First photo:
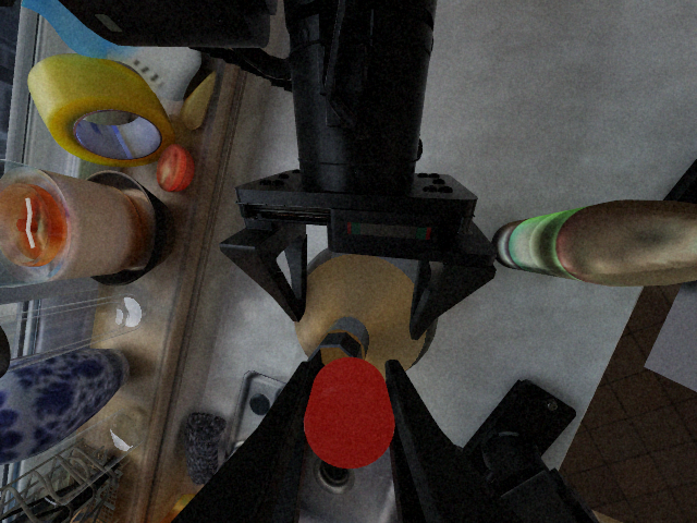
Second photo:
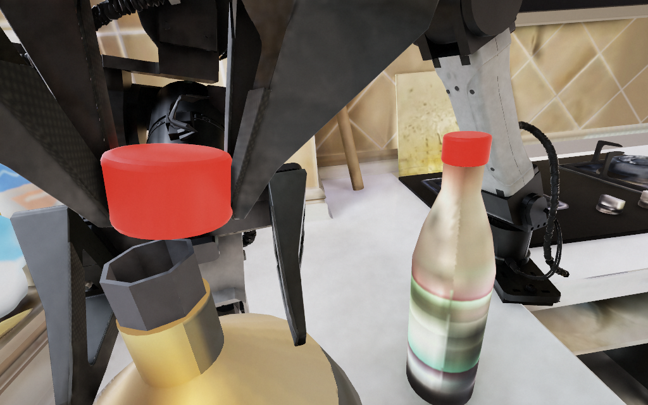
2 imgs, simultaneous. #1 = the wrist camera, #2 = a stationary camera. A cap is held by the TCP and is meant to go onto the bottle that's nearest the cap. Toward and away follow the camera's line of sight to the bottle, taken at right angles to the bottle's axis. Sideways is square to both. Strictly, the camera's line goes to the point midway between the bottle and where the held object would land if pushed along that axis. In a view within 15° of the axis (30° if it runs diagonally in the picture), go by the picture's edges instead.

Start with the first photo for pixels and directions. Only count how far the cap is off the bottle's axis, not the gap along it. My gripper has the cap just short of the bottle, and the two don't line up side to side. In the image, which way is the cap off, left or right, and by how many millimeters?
Right, 11 mm
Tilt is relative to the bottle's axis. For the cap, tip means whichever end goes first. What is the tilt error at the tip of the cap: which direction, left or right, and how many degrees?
Left, 10°
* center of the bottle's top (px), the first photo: [332, 369]
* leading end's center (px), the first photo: [349, 391]
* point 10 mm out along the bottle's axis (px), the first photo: [326, 381]
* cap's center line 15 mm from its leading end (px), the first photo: [349, 417]
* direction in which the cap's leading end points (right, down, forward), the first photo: [0.01, -0.06, 1.00]
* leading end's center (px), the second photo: [176, 218]
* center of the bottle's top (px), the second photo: [149, 258]
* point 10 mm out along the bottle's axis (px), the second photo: [139, 229]
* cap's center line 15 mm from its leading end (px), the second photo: [173, 169]
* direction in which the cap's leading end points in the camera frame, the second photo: [-0.09, 0.94, 0.32]
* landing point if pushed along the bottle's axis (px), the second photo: [187, 251]
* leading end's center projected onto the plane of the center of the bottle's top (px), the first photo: [354, 375]
